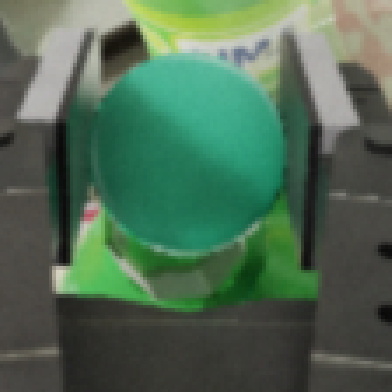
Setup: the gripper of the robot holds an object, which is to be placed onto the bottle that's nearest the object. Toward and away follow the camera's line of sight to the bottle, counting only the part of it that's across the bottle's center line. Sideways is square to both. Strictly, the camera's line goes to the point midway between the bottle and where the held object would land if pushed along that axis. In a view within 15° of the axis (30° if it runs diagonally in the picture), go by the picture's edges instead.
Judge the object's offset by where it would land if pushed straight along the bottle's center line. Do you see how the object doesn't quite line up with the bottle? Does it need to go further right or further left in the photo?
It needs to go further left.

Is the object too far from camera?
No

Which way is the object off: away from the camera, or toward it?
toward

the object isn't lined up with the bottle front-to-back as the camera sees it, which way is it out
forward, toward the camera

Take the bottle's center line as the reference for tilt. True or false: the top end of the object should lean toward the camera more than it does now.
False

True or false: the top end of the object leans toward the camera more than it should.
True

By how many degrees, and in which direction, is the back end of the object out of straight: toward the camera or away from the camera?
24°, toward the camera
